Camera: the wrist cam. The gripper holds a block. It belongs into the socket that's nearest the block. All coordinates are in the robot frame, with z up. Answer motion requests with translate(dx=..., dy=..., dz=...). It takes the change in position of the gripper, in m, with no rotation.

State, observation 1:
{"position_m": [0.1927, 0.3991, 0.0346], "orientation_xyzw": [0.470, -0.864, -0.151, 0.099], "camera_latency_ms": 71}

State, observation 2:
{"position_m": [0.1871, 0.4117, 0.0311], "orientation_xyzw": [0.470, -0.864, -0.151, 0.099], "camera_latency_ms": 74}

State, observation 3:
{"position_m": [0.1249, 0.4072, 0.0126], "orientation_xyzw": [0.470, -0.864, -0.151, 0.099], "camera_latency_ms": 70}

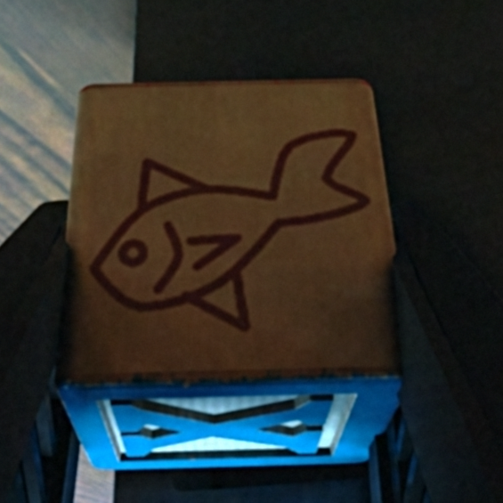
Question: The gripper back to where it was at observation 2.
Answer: translate(dx=0.0622, dy=0.0045, dz=0.0185)

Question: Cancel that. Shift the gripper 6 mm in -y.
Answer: translate(dx=0.0000, dy=-0.0060, dz=0.0000)
